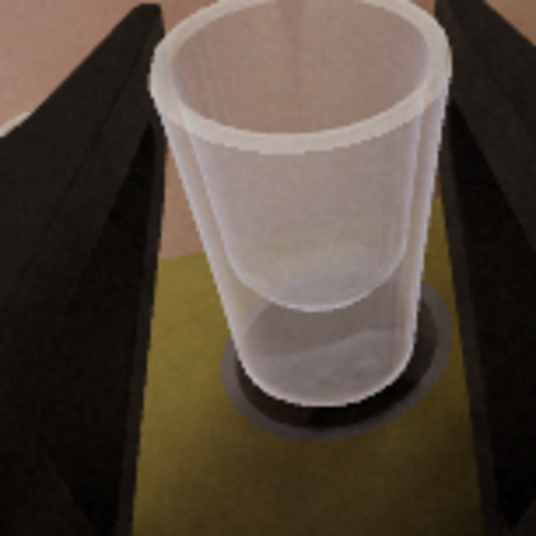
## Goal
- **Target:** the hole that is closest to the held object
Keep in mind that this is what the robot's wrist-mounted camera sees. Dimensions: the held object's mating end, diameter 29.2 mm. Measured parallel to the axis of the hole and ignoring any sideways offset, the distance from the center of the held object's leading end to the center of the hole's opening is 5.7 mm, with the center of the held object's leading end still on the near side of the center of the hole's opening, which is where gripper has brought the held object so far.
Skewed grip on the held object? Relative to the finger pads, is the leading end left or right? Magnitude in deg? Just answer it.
3.9 degrees right
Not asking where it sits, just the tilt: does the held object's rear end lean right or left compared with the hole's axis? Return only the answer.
Right
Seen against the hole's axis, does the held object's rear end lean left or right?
Right
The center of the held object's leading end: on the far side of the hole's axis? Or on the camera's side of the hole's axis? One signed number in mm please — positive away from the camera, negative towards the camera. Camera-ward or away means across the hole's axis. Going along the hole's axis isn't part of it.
-3.5
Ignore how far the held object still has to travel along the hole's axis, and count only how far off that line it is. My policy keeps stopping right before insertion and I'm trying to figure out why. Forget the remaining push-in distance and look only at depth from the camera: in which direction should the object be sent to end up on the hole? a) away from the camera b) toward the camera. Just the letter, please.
a
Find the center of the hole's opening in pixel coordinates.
[335, 347]
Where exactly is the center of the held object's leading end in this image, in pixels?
[326, 343]
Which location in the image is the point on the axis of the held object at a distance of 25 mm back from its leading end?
[314, 220]
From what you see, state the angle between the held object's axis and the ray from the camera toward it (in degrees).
39.9
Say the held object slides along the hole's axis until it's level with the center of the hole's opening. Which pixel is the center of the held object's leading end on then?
[335, 365]
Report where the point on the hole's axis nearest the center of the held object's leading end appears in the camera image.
[325, 325]
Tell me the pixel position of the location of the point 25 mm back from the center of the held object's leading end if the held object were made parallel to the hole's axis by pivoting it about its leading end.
[275, 227]
